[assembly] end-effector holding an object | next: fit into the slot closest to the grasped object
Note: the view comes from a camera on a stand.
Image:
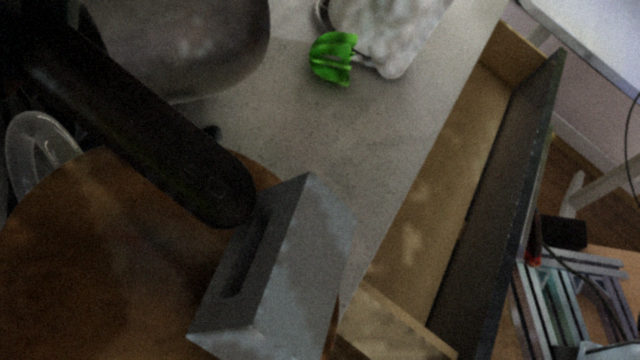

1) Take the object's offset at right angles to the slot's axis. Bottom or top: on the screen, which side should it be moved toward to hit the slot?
bottom
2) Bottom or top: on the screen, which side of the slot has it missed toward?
top
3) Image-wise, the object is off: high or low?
High
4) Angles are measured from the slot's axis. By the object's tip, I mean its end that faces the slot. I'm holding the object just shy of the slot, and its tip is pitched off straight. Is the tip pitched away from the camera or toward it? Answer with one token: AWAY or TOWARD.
TOWARD
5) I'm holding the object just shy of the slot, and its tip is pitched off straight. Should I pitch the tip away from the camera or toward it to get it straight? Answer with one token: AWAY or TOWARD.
AWAY
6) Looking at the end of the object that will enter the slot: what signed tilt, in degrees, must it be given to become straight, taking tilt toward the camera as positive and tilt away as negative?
-3.4°
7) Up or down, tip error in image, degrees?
Up 1.6°
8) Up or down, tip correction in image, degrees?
Down 1.6°
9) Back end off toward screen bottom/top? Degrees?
Toward screen bottom, 1.6°
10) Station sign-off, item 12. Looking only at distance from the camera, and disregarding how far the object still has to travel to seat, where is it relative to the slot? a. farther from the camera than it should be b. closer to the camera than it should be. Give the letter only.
a
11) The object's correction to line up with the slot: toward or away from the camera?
Toward
